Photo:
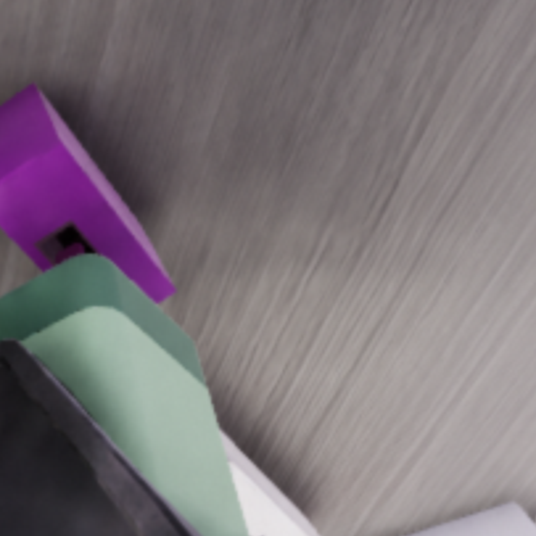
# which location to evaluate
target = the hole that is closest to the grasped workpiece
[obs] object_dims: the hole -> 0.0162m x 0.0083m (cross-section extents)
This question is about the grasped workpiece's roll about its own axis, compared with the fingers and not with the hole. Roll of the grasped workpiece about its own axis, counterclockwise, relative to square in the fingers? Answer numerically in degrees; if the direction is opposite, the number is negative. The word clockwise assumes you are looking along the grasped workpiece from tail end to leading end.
1
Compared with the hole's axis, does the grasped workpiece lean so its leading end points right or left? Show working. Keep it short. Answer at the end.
Leading end at x=85, y=264
30 mm back along its center line: x=105, y=387
If it were straight, that would be at x=127, y=369
The difference has a component of 27.0 px left
At about 5.62 px/mm, that's 27.0 / 5.62 = 4.8 mm
Its tail end leans asin(4.8 / 30) = 9° that way, so its leading end points right
Final answer: Right
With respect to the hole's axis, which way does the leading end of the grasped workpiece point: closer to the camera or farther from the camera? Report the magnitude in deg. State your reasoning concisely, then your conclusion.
Leading end at x=85, y=264
30 mm back along its center line: x=105, y=387
If it were straight, that would be at x=127, y=369
The difference has a component of 9.8 px farther from the camera
At about 3.58 px/mm, that's 9.8 / 3.58 = 2.7 mm
Its tail end leans asin(2.7 / 30) = 5° that way, so its leading end points closer to the camera
Final answer: 5 deg closer
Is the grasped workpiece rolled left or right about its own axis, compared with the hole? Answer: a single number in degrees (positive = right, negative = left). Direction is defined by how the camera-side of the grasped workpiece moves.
-4
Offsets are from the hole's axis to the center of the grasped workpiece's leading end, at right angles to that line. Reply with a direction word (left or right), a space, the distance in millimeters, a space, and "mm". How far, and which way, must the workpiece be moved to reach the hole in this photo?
left 1.6 mm
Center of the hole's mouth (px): x=75, y=257
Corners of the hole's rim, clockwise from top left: x=38, y=246, x=71, y=224, x=109, y=268, x=78, y=288
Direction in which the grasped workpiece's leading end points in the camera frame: [-0.16, -0.66, 0.74]
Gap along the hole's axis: 3.3 mm
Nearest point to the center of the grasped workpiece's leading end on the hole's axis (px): x=78, y=267
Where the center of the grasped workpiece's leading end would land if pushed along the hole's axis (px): x=81, y=255
